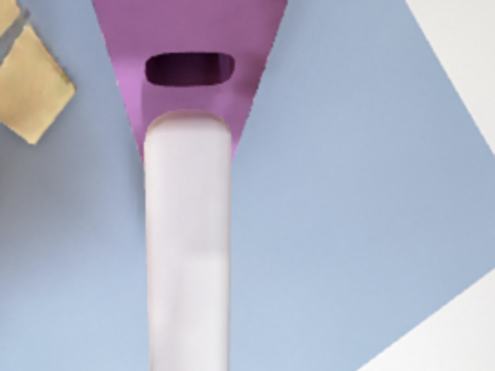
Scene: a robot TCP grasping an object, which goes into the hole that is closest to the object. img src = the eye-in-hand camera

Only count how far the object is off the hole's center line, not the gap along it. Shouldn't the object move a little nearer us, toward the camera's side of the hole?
No
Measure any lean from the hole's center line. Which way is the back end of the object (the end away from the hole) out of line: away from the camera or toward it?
Away from the camera
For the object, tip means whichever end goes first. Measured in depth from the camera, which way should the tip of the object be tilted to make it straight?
Away from the camera
